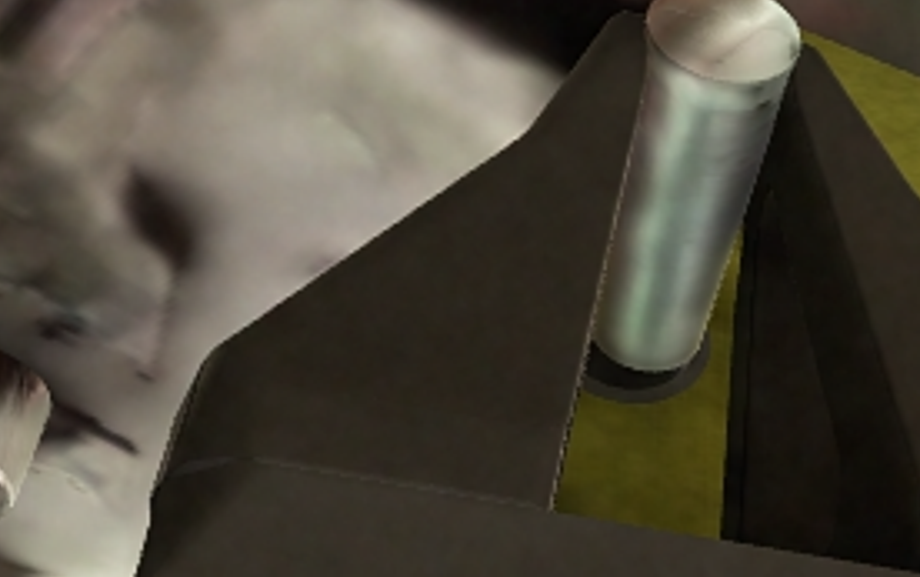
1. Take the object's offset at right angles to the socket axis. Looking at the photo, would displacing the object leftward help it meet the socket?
Yes
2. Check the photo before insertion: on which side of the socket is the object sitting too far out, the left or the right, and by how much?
The right, 1.7 mm
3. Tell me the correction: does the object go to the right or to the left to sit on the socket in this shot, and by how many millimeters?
To the left, 1.7 millimeters
